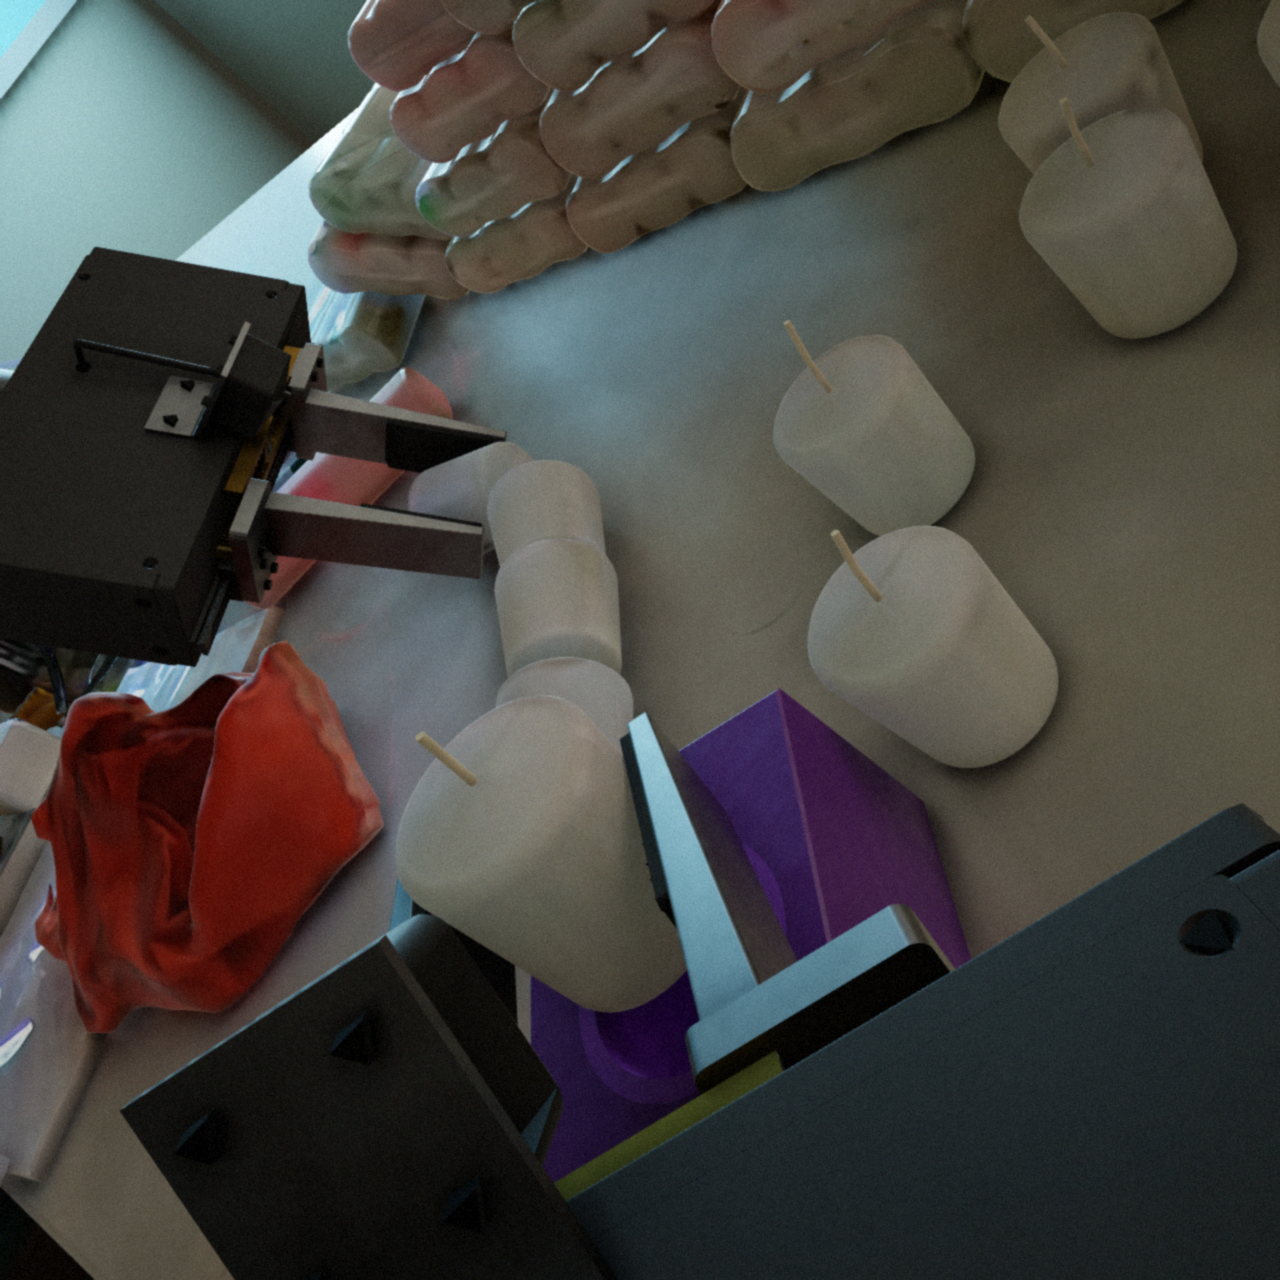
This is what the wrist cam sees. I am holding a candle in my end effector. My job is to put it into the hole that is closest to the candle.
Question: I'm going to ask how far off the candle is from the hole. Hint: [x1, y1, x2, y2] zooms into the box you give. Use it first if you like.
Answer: [240, 560, 880, 1200]
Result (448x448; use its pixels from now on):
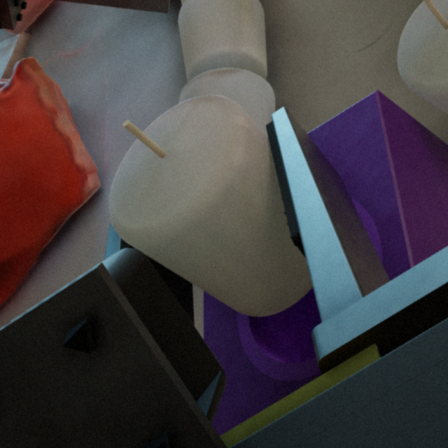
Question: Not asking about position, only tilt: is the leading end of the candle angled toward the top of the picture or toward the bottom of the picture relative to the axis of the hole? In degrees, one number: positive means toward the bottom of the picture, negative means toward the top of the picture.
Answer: 9
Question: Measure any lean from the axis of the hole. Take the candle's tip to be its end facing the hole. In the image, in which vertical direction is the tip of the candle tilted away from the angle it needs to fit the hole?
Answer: Down
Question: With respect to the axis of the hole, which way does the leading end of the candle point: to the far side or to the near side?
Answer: Far side
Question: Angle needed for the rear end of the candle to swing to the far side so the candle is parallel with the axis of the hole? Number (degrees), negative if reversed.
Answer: 2
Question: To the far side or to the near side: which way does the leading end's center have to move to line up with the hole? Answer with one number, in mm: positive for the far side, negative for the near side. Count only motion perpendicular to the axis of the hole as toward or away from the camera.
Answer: -6
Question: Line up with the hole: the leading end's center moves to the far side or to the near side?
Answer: Near side
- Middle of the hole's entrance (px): (305, 281)
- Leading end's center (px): (280, 254)
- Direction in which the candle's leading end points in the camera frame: [0.58, 0.61, 0.54]
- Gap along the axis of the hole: 6 mm
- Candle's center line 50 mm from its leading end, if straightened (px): (124, 169)
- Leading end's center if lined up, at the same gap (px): (288, 273)
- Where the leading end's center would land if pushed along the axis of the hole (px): (297, 263)
